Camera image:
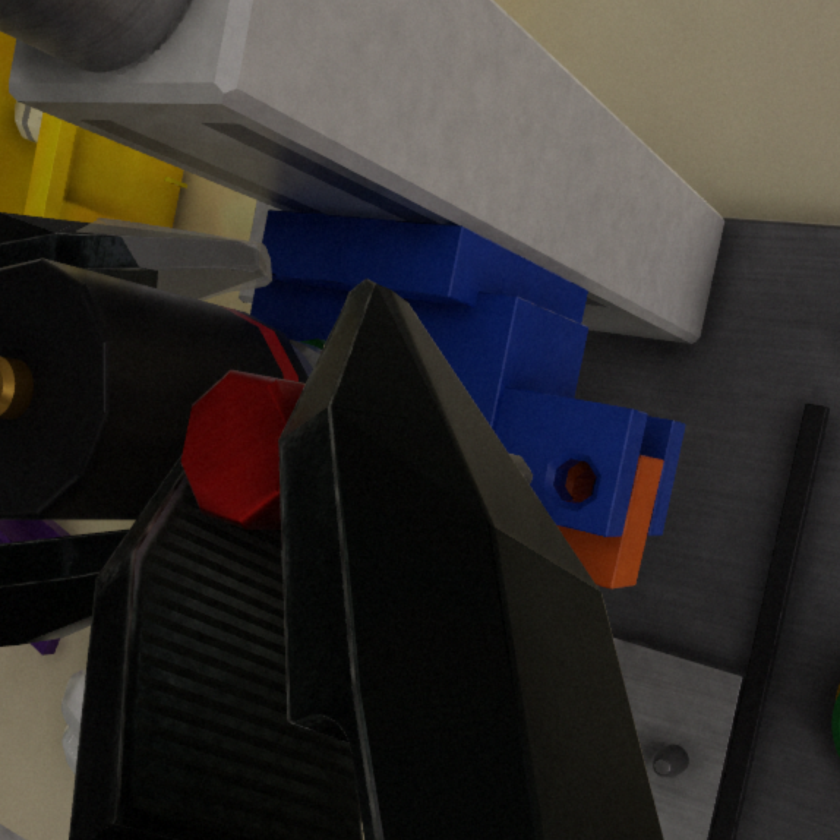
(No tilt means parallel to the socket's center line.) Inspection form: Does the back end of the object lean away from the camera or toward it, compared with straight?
The back end leans 3° away from the camera.
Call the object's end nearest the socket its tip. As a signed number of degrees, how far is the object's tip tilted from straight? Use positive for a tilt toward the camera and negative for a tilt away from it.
+3°
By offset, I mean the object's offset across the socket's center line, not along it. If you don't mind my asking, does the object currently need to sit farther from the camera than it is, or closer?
farther
